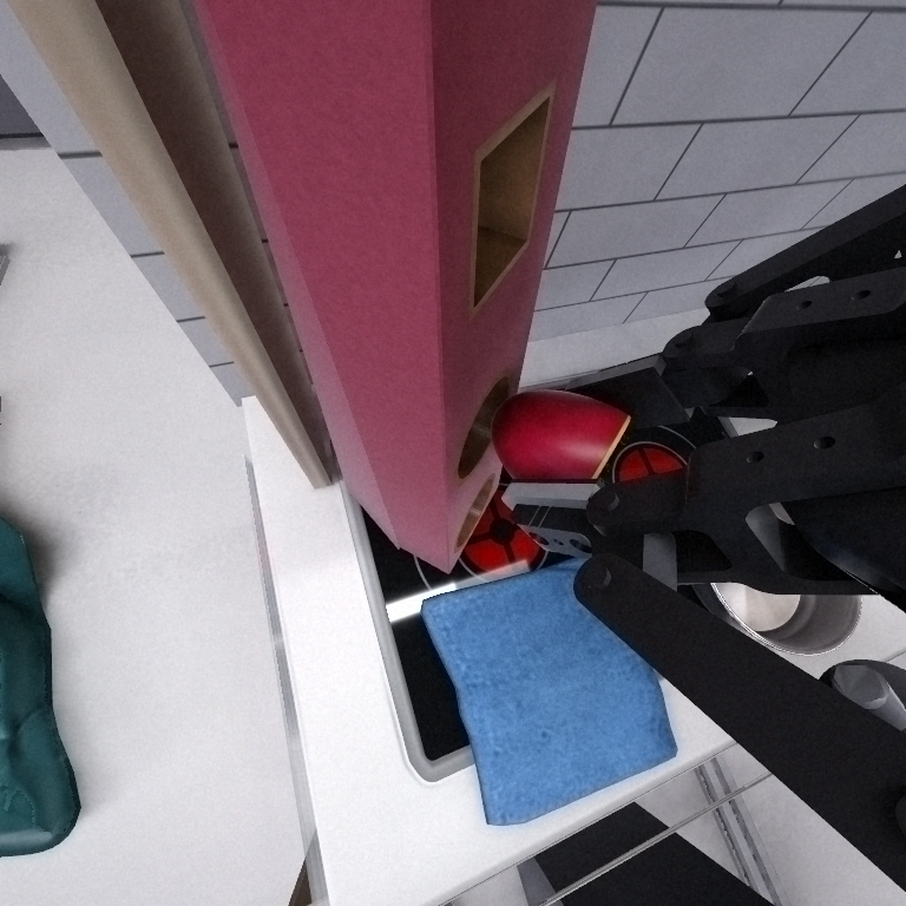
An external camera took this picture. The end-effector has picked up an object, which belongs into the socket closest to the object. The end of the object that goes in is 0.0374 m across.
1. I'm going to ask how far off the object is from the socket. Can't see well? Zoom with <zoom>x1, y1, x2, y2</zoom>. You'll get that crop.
<zoom>420, 310, 630, 520</zoom>
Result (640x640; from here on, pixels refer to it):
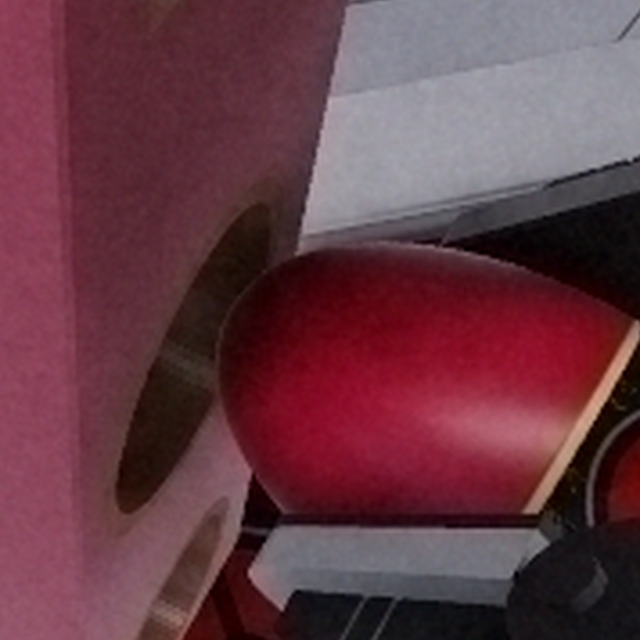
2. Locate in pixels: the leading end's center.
(231, 311)
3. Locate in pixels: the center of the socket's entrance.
(197, 361)
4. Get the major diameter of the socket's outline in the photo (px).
339 px
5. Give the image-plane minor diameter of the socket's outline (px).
71 px
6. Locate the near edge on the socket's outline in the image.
(158, 349)
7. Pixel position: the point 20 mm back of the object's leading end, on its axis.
(384, 395)
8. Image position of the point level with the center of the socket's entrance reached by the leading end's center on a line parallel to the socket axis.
(226, 309)
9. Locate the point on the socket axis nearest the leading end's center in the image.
(201, 364)
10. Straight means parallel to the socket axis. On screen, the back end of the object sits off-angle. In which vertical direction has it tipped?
Down
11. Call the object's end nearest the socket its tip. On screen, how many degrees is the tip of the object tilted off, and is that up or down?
5°, up
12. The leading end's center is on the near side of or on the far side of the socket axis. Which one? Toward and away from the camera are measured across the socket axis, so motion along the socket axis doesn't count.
Far side
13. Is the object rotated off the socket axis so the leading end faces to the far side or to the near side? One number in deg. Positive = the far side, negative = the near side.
2
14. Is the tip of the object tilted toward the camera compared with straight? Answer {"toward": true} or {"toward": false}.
{"toward": false}
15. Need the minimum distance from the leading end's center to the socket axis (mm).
8 mm
